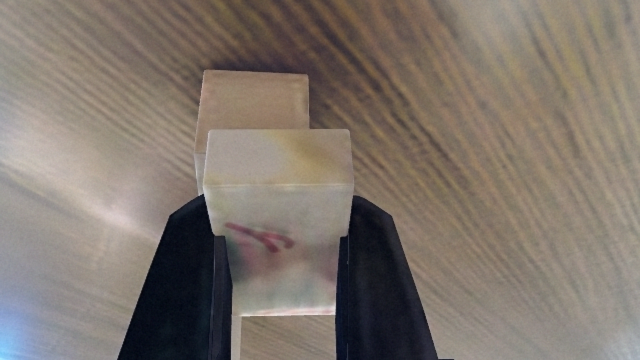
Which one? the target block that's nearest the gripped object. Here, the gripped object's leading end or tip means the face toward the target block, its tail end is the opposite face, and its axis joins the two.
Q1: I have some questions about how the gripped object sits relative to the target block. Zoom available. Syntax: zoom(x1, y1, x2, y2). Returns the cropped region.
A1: zoom(140, 0, 490, 350)
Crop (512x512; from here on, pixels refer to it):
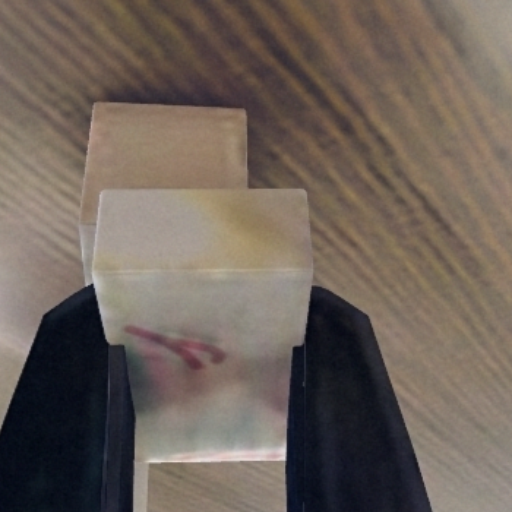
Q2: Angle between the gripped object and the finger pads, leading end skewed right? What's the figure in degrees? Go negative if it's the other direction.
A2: 0
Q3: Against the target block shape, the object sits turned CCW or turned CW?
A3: CCW
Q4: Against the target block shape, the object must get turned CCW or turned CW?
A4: CW
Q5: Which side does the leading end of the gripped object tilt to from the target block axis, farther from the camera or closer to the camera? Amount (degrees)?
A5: 1 deg farther
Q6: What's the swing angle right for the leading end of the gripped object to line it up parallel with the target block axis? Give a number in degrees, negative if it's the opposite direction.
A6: 0
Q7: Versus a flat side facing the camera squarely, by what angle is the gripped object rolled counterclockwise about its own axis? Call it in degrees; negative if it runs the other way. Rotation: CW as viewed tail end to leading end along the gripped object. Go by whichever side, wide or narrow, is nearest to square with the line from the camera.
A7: 1
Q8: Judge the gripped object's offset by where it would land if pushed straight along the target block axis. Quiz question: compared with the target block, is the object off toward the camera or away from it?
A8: Toward it
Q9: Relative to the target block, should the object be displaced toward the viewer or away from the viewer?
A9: Away from the viewer
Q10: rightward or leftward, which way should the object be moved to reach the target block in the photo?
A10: leftward
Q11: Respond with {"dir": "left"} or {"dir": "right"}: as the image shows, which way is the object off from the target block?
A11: {"dir": "right"}
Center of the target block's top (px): x=163, y=275
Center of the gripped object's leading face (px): x=208, y=305
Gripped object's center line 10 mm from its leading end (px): x=207, y=357
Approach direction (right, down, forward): [-0.03, -0.81, 0.58]
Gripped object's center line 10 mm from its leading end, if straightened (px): x=207, y=358
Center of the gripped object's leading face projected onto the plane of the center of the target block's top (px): x=208, y=257
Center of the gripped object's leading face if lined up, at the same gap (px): x=161, y=323
